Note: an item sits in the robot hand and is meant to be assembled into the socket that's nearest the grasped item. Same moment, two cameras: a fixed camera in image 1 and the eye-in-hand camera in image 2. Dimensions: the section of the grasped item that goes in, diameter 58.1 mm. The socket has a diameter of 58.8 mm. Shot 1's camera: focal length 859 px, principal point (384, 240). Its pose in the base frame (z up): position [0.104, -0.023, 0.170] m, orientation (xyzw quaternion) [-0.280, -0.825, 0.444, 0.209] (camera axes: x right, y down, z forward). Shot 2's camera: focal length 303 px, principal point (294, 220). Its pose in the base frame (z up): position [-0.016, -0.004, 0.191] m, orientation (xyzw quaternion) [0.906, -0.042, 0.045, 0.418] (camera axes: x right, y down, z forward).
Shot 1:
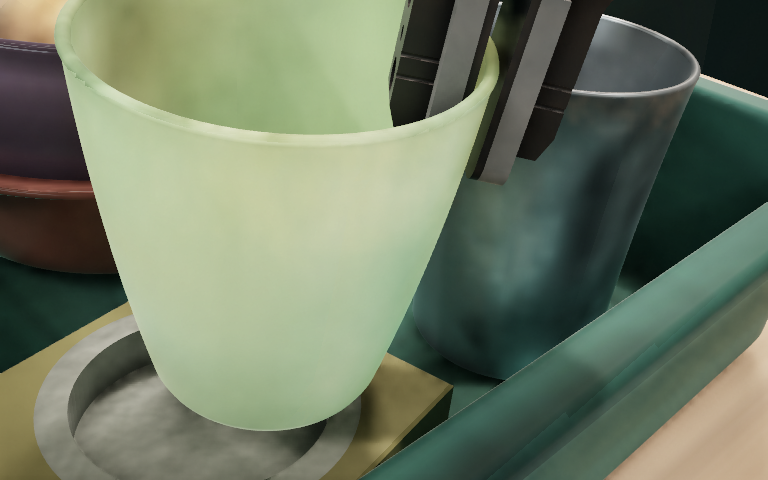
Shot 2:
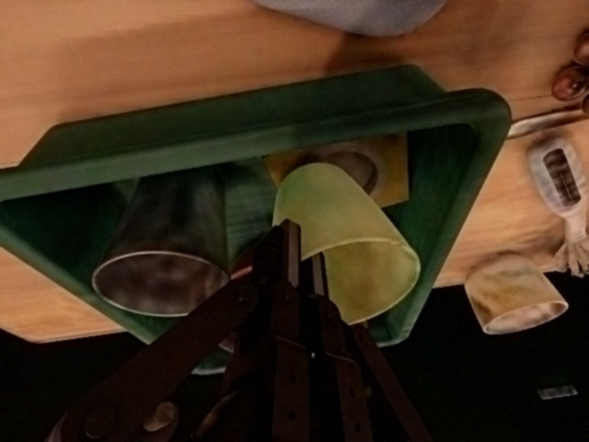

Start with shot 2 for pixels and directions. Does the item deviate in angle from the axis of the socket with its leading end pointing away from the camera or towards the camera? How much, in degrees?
Away, 4.7 degrees
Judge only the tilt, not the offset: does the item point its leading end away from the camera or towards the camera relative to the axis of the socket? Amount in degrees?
Away, 4.7 degrees
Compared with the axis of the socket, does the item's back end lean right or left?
Right
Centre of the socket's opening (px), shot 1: (203, 394)
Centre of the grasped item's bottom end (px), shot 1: (267, 348)
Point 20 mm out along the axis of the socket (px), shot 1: (202, 325)
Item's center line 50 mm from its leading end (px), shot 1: (277, 174)
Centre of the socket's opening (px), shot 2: (337, 184)
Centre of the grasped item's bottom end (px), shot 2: (313, 193)
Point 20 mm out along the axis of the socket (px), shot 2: (343, 204)
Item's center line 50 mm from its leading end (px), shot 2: (330, 245)
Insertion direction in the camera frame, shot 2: [-0.12, -0.75, 0.65]
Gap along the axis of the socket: 4.7 mm
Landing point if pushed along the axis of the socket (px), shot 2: (312, 188)
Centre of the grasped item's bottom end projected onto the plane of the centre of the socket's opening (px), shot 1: (267, 363)
